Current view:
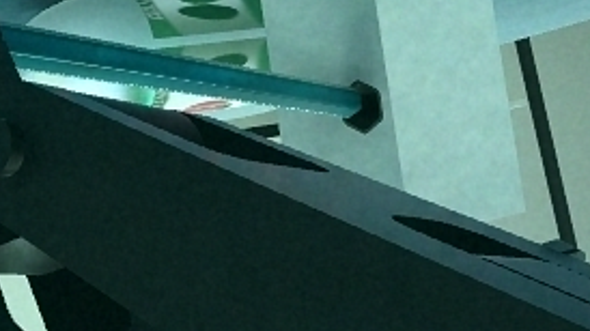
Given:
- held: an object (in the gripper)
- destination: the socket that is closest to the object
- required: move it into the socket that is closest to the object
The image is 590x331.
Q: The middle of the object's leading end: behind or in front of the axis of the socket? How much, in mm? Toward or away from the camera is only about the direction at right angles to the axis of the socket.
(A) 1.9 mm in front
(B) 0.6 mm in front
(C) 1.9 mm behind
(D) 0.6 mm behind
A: C
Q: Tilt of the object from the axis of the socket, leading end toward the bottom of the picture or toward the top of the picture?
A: down
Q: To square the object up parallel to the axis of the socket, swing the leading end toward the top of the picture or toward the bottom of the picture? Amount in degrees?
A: 9 deg up
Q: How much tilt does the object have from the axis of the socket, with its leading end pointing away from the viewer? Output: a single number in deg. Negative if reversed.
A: 12
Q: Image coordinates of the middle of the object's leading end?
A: (348, 102)
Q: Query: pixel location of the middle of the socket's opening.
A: (361, 107)
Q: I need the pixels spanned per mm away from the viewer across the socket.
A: 3.5
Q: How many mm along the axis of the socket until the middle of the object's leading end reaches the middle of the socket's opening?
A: 1.6 mm
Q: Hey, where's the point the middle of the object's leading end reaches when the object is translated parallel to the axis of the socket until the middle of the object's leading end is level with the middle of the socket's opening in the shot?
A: (353, 101)
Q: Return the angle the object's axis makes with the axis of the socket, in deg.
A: 15
